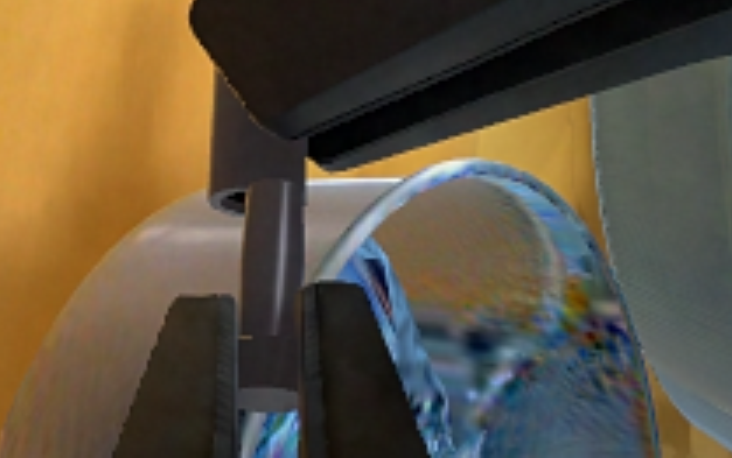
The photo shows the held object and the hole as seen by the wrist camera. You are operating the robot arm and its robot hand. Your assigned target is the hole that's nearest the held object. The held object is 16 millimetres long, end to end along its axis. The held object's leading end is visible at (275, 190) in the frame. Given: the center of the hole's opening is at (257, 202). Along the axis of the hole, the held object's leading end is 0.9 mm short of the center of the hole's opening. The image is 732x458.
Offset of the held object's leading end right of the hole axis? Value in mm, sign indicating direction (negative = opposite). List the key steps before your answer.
Leading end at (275, 190), hole at (257, 202)
Gap along the axis ≈ 0.9 mm
Pushed straight in, it lands at (276, 179)
Its miss has a component of 17.6 px right
Scale that way ≈ 11.83 px/mm
Offset = 17.6 / 11.83 = 1.5 mm
Answer: 1.5

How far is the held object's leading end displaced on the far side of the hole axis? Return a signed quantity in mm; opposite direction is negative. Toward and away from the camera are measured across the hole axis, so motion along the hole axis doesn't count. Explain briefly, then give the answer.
Leading end at (275, 190), hole at (257, 202)
Gap along the axis ≈ 0.9 mm
Pushed straight in, it lands at (276, 179)
Its miss has a component of 24.0 px toward the camera
Scale that way ≈ 3.96 px/mm
Offset = 24.0 / 3.96 = 6.1 mm
Answer: -6.1
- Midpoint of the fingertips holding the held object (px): (267, 336)
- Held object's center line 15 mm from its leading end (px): (267, 386)
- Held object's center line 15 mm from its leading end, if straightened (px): (267, 390)
